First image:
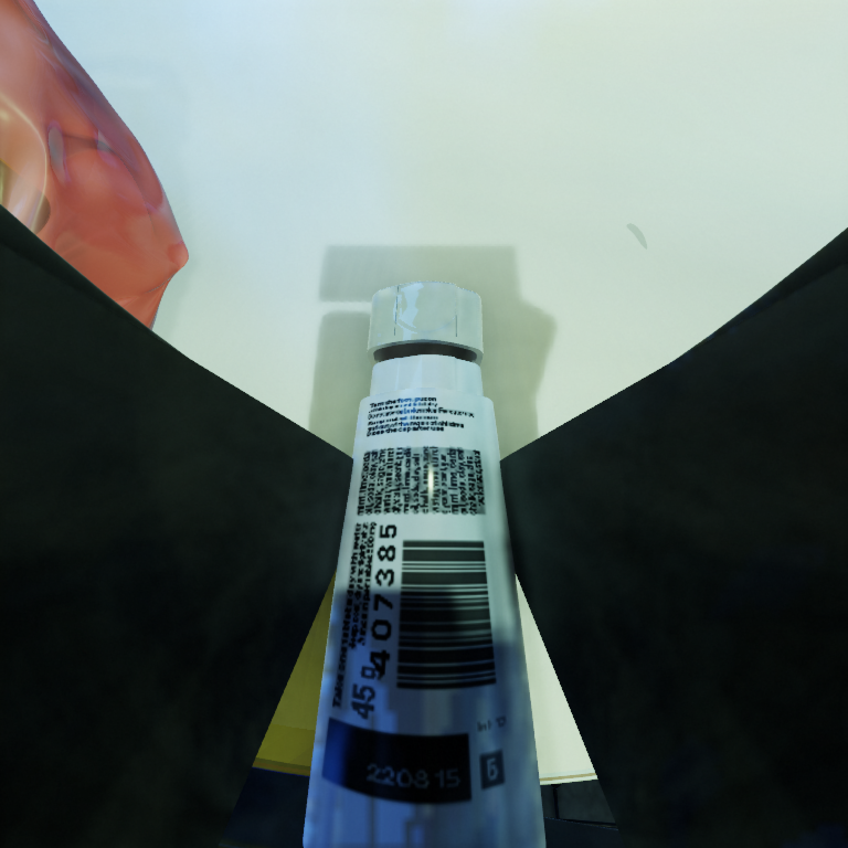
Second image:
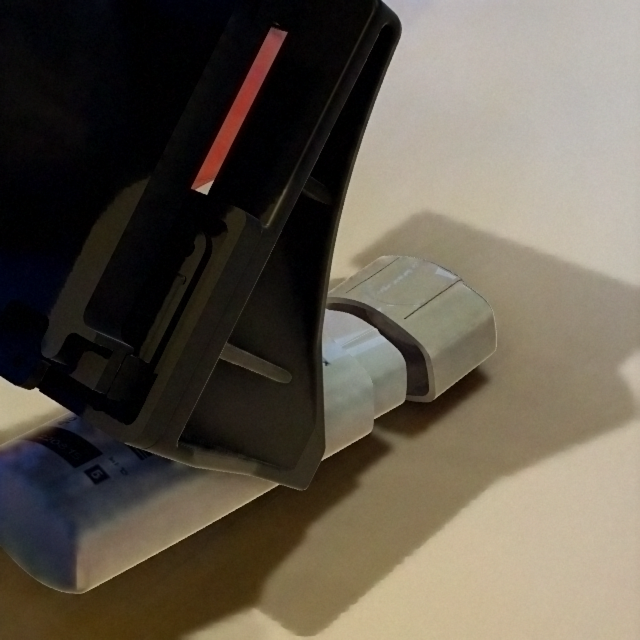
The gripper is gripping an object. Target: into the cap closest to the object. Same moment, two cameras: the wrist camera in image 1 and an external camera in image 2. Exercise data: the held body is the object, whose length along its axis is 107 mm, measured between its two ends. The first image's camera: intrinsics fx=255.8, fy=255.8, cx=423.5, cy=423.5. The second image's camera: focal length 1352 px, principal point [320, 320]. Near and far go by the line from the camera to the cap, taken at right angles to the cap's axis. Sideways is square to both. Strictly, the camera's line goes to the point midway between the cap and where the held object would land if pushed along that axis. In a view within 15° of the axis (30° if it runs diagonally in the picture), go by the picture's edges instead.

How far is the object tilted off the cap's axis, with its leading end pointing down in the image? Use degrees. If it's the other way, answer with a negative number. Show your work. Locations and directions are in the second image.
Leading end at [352, 355]
50 mm back along its center line: [213, 427]
If it were straight, that would be at [216, 454]
The difference has a component of 23.4 px up in the image
At about 3.96 px/mm, that's 23.4 / 3.96 = 5.9 mm
Its rear end leans asin(5.9 / 50) = 7° that way, so its leading end points down in the image
=> 7
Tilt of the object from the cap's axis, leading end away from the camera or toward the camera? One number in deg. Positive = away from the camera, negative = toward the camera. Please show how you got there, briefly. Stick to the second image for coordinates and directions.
If it were straight, the object would be seen about 59° from end-on
It's seen about 51° from end-on
Its rear end leans 59 - 51 = 8° toward the camera, so its leading end points away from the camera
=> 8
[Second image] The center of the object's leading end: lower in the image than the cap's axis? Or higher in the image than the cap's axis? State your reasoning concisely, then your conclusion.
Leading end at [352, 355], cap at [374, 348]
Gap along the axis ≈ 8.8 mm
Pushed straight in, it lands at [374, 339]
Its miss has a component of 7.3 px up in the image
Scale that way ≈ 3.6 px/mm
Offset = 7.3 / 3.6 = 2.0 mm
=> higher
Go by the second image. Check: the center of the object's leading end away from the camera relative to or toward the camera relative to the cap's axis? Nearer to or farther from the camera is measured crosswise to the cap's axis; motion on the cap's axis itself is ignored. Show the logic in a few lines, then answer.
The second image: leading end at [352, 355], cap at [374, 348]
The first image: leading end at [426, 377], cap at [425, 361]
Let g be the gap along the axis, d the offset away from the second image's camera, and s the offset downward in the second image
s ≈ -2.0 mm
In the second image it looks 5.9 mm out along the axis: 0.85 g + 0.53 d = 5.9
In the first image it looks 0.6 mm across the axis (right is positive): -0.7 d + 0.71 s = 0.6
Solving: g = 8.7 mm, d = -2.9 mm
=> toward
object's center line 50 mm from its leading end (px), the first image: [426, 515]
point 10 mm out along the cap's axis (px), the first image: [424, 384]
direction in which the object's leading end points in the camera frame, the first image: [0.01, -0.89, 0.45]
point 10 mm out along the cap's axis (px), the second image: [349, 366]
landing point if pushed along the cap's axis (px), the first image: [427, 357]
